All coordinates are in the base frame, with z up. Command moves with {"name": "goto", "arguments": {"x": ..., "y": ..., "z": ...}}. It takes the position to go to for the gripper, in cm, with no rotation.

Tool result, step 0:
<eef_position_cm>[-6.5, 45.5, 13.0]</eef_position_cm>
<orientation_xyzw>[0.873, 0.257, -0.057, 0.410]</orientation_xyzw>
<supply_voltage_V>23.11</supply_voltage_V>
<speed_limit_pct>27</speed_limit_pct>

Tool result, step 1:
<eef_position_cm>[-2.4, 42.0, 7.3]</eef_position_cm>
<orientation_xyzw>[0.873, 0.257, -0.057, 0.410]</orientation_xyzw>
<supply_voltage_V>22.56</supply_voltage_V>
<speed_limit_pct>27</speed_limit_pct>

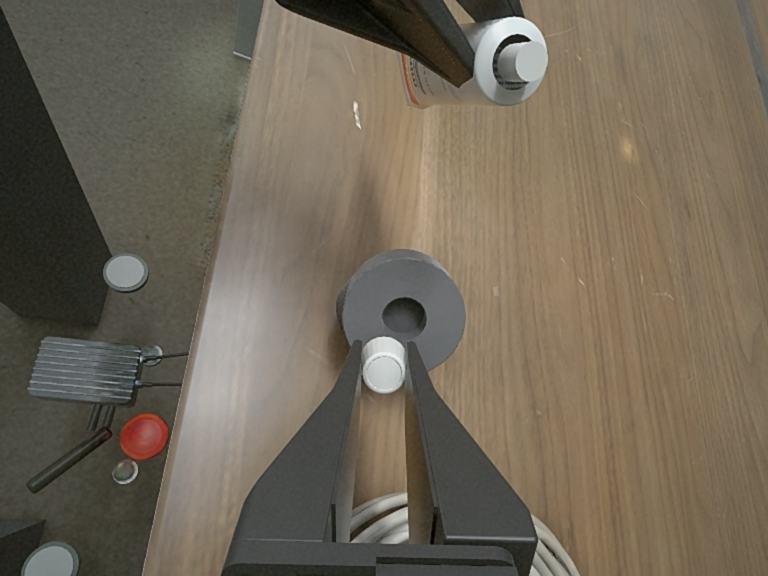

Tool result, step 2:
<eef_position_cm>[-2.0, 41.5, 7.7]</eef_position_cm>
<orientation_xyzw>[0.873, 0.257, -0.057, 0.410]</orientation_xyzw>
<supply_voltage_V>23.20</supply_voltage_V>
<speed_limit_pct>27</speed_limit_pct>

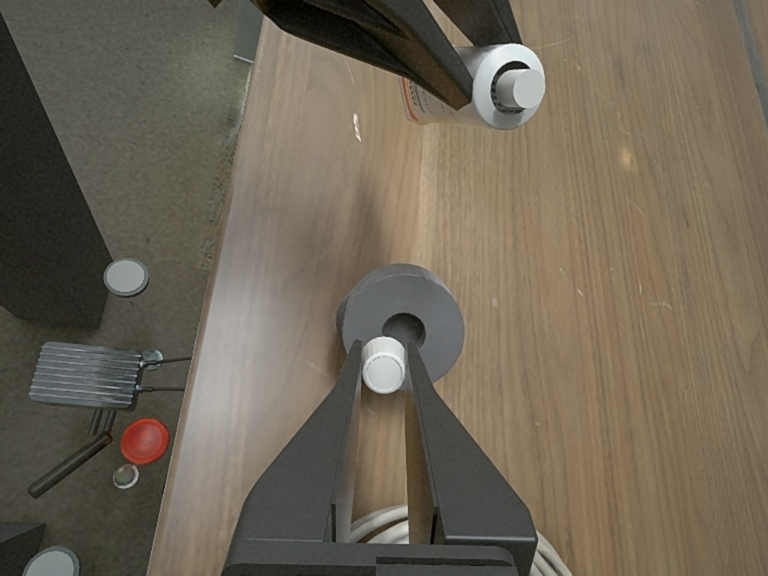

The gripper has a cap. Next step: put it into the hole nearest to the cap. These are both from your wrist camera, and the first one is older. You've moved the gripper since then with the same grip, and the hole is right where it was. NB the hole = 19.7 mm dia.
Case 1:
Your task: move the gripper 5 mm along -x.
{"name": "goto", "arguments": {"x": -2.5, "y": 41.5, "z": 7.7}}
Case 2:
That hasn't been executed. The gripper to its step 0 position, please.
{"name": "goto", "arguments": {"x": -6.5, "y": 45.5, "z": 13.0}}
